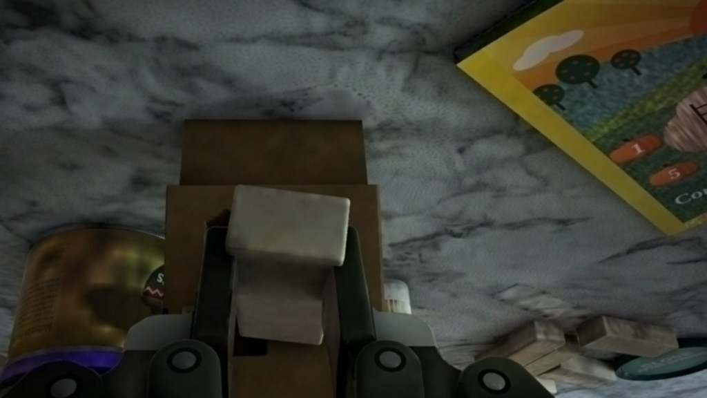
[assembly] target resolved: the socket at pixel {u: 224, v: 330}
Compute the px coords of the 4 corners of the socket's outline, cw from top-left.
x=182, y=306, x=267, y=304, x=267, y=355, x=181, y=358

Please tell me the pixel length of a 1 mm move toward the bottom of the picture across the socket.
3.3

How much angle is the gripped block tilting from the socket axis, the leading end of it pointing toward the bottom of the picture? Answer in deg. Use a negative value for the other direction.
11

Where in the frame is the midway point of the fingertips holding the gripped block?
x=282, y=257

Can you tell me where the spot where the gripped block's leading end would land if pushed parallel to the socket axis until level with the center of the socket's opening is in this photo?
x=283, y=318

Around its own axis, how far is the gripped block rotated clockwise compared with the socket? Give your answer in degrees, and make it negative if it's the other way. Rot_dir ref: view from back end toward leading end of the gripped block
8

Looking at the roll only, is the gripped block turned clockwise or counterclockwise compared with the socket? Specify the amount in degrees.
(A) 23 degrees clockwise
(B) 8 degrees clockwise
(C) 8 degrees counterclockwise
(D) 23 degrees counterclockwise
B

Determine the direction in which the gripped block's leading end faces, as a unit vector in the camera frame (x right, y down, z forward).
[-0.11, 0.43, 0.90]

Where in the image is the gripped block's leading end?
x=283, y=318

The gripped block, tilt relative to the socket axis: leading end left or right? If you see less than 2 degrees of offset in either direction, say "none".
none

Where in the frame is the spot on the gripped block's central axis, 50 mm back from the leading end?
x=286, y=262

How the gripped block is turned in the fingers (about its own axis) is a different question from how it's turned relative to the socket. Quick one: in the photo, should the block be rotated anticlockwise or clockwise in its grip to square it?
It should be rotated anticlockwise in its grip.

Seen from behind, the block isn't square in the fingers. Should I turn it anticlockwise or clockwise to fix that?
anticlockwise

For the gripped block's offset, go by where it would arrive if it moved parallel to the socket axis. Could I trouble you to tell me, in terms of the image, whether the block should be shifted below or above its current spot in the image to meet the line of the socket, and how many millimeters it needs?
Below, 3.8 mm

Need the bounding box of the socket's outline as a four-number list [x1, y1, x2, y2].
[181, 304, 267, 358]

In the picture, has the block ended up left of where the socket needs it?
No

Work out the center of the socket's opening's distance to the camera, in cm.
22.0 cm
